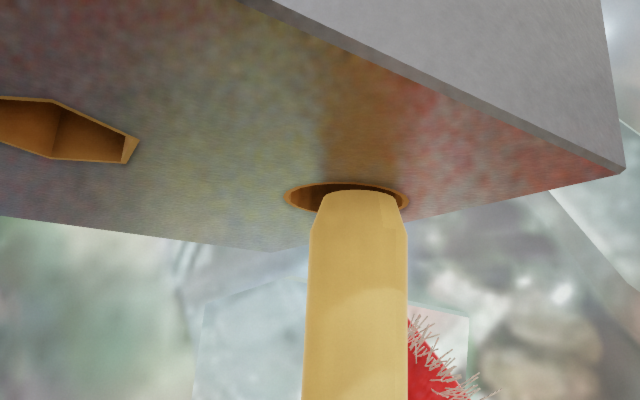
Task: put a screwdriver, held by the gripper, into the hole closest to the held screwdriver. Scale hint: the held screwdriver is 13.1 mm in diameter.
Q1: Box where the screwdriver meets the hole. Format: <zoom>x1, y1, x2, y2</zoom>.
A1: <zoom>150, 10, 540, 400</zoom>
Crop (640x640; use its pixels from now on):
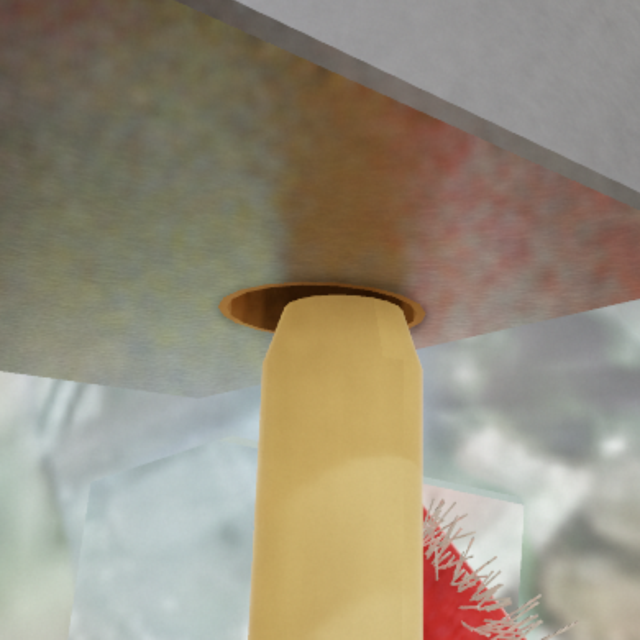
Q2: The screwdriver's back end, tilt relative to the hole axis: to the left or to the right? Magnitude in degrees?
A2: 0°
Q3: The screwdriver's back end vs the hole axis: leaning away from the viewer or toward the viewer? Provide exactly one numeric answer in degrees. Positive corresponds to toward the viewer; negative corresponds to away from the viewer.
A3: -1
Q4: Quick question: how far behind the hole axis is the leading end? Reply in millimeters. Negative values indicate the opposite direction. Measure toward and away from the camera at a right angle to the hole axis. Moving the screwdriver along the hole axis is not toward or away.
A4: -4.4
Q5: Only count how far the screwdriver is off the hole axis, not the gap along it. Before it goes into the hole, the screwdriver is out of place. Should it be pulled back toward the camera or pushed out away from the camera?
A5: Pushed out
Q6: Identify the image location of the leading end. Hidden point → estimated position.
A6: (343, 311)
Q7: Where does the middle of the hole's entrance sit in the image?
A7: (321, 314)
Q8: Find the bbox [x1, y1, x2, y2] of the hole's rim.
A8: [228, 285, 415, 336]
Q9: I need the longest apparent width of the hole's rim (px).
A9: 187 px
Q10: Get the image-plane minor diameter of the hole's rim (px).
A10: 51 px
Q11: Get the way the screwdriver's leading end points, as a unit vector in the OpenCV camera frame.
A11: [0.05, -0.96, 0.26]
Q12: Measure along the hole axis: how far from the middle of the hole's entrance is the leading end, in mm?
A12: 0.9 mm
